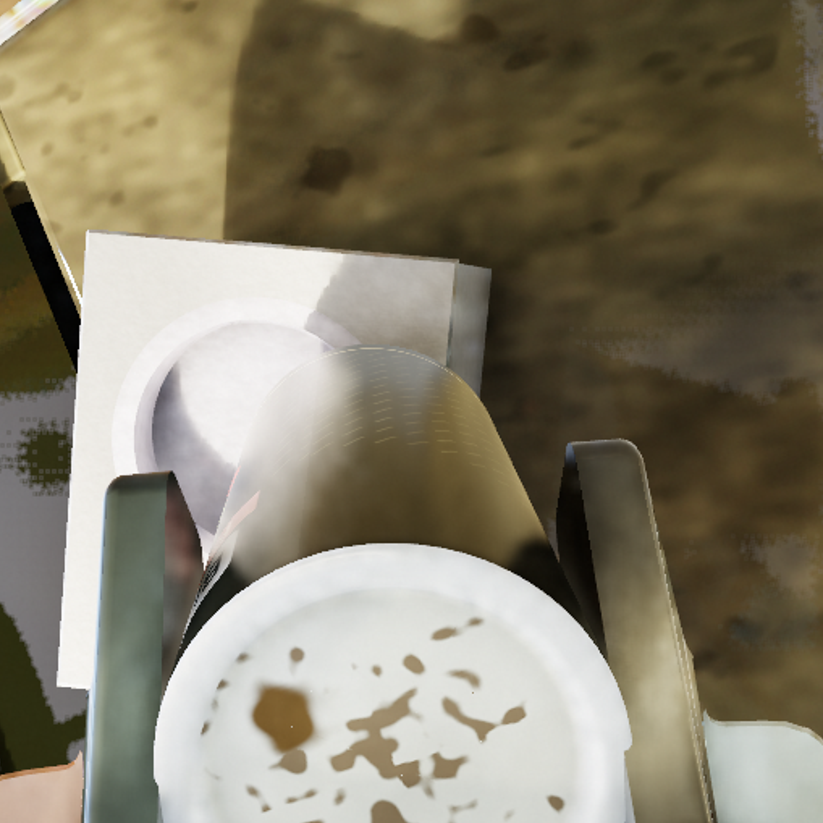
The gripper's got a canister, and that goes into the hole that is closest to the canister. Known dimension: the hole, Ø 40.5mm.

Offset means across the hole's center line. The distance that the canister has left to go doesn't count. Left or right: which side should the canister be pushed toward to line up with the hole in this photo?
left

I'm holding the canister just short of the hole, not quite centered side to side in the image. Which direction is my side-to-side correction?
Leftward.

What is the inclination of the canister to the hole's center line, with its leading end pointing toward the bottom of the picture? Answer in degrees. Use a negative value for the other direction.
-8

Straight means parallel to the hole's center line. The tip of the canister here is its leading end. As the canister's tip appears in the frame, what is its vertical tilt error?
Tip tilted up

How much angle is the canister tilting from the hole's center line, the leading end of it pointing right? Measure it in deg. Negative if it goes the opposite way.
-4

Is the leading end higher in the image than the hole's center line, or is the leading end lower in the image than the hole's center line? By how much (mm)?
lower, 2.7 mm

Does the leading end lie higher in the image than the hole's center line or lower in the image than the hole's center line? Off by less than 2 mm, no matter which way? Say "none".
lower

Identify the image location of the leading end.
(372, 468)

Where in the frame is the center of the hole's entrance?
(255, 443)

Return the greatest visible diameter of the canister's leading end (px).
258 px

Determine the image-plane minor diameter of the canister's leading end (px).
245 px

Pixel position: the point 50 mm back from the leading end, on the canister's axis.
(375, 588)

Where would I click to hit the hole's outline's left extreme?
(133, 442)

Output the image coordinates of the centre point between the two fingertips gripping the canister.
(373, 493)

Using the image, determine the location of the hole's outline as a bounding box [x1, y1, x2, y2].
[134, 320, 379, 564]

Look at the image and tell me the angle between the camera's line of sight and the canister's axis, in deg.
16°

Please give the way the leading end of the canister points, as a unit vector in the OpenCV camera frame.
[0.01, -0.23, 0.97]

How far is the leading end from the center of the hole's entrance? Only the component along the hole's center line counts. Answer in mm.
Can't tell exactly when looking along the axis: roughly 0 to 20 mm. A look from the side would help.

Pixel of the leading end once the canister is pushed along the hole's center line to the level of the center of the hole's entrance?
(375, 461)

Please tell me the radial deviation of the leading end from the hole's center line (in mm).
19.7 mm
